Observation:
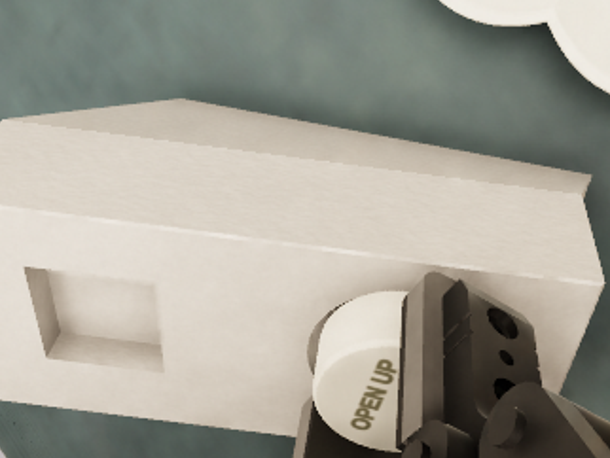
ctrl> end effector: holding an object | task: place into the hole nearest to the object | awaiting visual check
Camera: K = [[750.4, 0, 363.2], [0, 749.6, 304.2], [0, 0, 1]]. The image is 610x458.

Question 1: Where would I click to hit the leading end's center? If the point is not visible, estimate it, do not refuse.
(397, 350)
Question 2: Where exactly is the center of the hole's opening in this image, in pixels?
(394, 360)
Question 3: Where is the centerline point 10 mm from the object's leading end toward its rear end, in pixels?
(395, 387)
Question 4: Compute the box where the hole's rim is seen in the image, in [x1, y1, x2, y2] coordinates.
[307, 293, 483, 417]
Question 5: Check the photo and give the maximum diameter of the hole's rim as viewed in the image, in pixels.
177 px
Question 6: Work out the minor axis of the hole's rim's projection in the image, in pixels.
124 px
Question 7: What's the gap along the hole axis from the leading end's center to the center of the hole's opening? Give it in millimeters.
3.4 mm
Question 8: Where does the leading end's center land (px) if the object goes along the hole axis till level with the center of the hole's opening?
(398, 338)
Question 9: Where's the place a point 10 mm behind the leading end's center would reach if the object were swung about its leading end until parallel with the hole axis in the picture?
(395, 387)
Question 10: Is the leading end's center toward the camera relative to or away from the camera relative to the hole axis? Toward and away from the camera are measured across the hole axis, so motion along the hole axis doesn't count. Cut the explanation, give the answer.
toward
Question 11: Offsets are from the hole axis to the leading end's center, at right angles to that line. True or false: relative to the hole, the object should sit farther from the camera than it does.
True
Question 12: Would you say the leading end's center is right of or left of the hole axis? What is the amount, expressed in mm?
right, 0.6 mm
